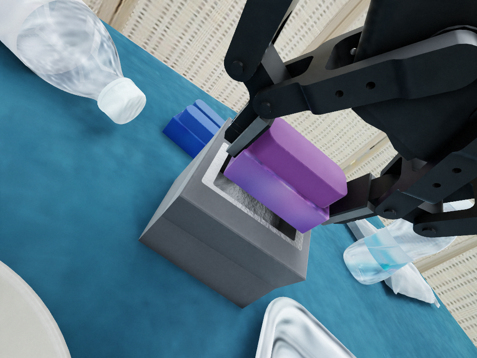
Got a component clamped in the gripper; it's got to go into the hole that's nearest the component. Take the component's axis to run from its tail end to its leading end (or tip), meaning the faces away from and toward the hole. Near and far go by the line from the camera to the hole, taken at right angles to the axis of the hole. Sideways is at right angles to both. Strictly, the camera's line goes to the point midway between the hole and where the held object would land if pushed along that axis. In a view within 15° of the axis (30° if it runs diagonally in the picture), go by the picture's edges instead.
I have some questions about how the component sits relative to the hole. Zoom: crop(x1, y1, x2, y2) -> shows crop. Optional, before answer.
crop(200, 110, 370, 280)
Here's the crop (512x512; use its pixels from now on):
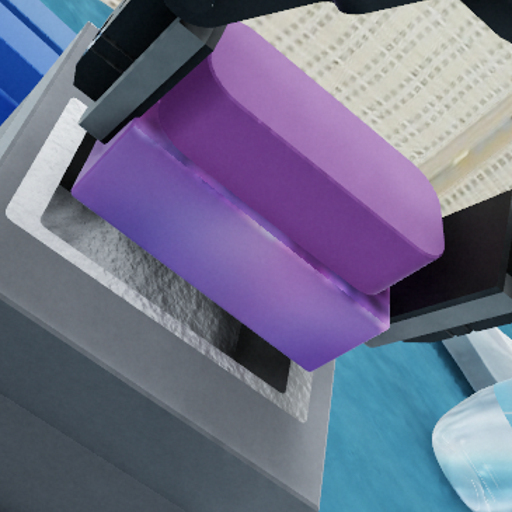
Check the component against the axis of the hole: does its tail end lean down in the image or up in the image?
up
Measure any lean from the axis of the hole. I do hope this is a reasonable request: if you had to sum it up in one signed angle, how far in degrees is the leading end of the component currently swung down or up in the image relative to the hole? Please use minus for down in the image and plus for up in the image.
-2°
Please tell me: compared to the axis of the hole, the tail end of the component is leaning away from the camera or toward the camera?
away
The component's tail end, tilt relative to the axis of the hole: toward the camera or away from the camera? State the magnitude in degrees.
away, 4 degrees
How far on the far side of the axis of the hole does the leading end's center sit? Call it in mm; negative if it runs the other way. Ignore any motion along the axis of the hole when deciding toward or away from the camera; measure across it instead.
0.3
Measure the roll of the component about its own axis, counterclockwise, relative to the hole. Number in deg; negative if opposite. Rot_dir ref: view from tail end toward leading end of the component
-1
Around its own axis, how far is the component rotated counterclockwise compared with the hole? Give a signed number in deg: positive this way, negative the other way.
-1
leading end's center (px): (206, 239)
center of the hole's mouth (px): (185, 256)
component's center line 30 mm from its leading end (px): (313, 157)
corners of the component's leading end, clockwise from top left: (111, 109), (318, 274), (308, 377), (66, 195)
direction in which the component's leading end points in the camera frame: [-0.57, 0.53, 0.63]
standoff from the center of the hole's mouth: 7.3 mm
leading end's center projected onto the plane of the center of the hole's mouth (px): (185, 254)
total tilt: 5 degrees
